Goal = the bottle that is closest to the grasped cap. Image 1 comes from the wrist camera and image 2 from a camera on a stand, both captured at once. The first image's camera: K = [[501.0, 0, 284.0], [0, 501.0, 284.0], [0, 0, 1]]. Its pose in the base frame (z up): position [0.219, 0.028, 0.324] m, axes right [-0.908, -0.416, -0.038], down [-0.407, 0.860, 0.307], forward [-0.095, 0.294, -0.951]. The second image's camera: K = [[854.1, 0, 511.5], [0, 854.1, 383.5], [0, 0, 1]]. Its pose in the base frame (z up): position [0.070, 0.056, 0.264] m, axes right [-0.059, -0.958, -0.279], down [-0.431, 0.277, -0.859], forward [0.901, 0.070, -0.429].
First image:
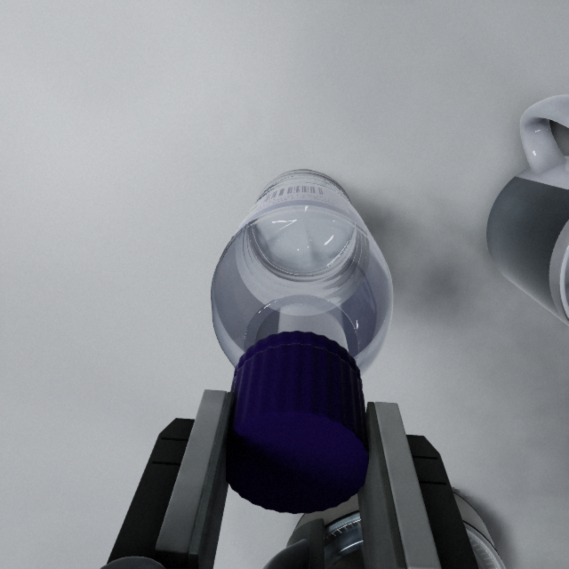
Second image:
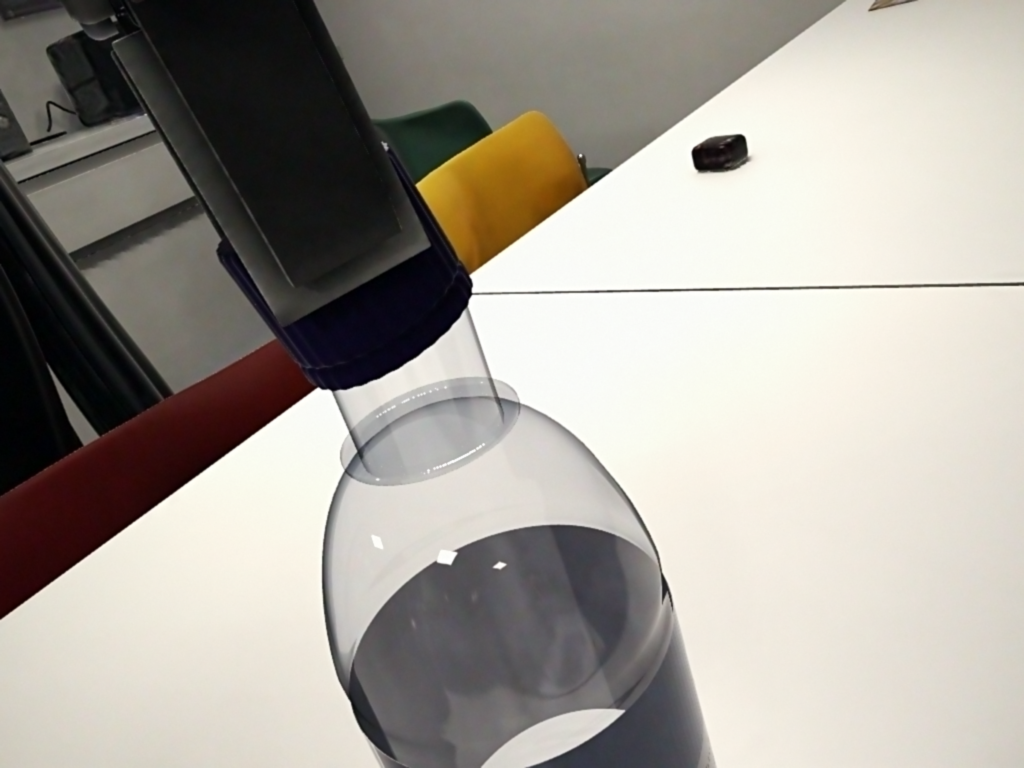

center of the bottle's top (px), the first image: (300, 349)
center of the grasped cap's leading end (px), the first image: (297, 380)
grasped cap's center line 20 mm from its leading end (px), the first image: (294, 447)
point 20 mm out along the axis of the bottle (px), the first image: (300, 387)
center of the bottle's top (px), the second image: (428, 423)
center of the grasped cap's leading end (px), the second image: (392, 330)
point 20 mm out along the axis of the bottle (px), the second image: (386, 314)
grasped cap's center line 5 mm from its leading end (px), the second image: (375, 305)
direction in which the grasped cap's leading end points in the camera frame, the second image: [0.46, 0.75, 0.48]
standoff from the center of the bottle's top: 17.1 mm
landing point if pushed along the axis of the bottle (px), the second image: (427, 421)
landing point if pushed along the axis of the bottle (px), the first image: (298, 349)
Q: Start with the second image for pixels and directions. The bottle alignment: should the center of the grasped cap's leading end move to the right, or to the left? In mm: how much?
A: right, 0.1 mm
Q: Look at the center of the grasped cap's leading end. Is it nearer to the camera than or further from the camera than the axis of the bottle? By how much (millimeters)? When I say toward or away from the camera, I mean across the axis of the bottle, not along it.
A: further, 0.7 mm
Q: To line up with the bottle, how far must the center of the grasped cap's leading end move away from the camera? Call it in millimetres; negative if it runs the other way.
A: -0.7
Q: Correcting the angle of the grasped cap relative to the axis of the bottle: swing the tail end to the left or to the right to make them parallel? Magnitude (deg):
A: right, 12 degrees
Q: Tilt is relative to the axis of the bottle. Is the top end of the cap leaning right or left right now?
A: Left
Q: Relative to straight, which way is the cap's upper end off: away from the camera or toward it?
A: Its upper end is off toward the camera.
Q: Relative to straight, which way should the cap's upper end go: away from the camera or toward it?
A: Its upper end should go away from the camera.
